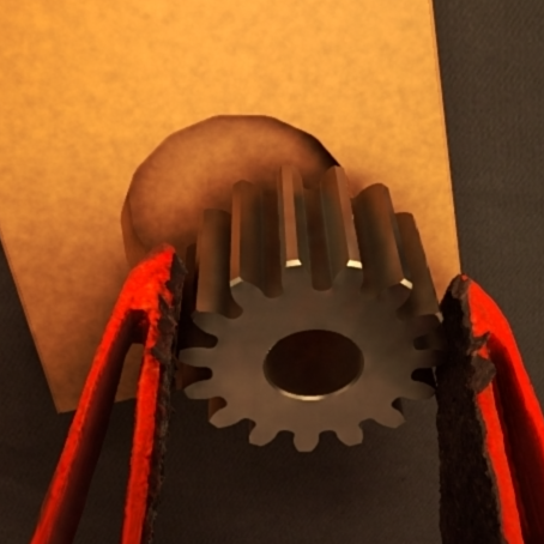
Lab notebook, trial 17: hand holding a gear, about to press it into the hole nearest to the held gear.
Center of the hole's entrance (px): [240, 227]
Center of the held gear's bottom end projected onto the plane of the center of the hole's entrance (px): [299, 242]
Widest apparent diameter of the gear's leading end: 234 px
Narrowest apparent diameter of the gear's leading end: 180 px
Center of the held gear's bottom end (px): [304, 260]
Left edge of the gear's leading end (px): [188, 274]
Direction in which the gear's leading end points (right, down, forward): [-0.04, -0.56, 0.82]

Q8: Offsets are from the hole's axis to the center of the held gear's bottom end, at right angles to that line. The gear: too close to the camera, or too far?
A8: Too far

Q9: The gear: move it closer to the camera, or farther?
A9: Closer
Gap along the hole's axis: 8.1 mm

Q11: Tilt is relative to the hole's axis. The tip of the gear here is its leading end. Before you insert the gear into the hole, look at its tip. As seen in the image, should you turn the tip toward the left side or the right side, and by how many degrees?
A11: The left side, 5 degrees

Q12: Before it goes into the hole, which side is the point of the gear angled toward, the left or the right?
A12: It's angled toward the right.
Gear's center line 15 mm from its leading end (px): [309, 319]

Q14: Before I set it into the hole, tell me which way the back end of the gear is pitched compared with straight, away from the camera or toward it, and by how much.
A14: Away from the camera by 14°

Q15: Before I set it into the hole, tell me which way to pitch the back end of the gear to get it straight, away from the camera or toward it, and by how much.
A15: Toward the camera by 14°
